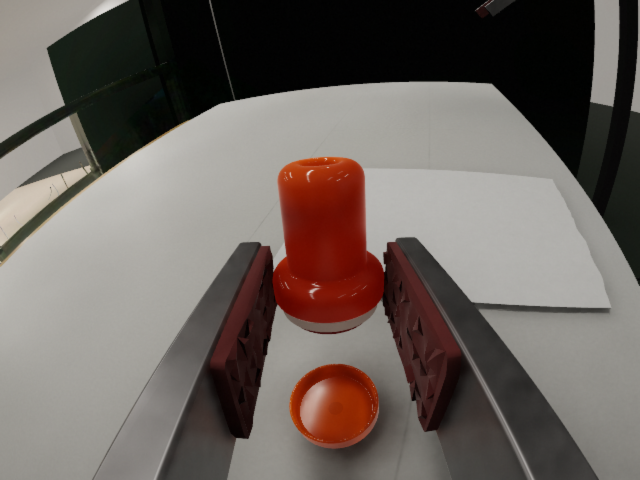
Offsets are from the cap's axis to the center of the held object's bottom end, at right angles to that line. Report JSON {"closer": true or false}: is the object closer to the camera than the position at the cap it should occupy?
{"closer": false}
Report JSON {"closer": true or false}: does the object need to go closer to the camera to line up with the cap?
{"closer": true}
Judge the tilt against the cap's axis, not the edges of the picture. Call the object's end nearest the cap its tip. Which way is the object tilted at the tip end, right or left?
Left
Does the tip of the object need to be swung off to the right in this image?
Yes.
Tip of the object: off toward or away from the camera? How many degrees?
Toward, 12.2°
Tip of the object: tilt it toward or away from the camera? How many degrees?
Away, 12.2°
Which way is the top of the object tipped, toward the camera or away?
away
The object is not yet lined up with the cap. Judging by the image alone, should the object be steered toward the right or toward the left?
Toward the left
